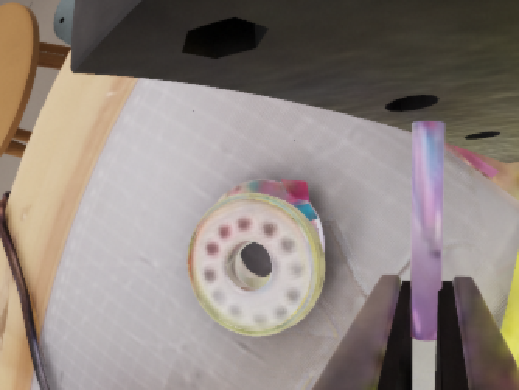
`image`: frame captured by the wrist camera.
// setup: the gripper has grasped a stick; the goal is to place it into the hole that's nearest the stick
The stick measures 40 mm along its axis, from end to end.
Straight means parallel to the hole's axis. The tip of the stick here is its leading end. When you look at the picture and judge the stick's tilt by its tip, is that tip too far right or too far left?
The tip is too far right.
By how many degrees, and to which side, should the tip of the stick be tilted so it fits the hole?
9° to the left
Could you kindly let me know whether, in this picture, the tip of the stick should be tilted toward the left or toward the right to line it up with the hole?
The tip should be tilted toward the left.
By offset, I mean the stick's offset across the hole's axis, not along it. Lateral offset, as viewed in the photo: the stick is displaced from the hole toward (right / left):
Right
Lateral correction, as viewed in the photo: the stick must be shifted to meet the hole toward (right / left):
Left
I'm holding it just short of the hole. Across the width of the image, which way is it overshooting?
To the right.
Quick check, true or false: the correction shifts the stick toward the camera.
True
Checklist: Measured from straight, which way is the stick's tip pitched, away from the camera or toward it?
The tip is pitched 5° toward the camera.
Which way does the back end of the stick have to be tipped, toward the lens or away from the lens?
Toward the lens
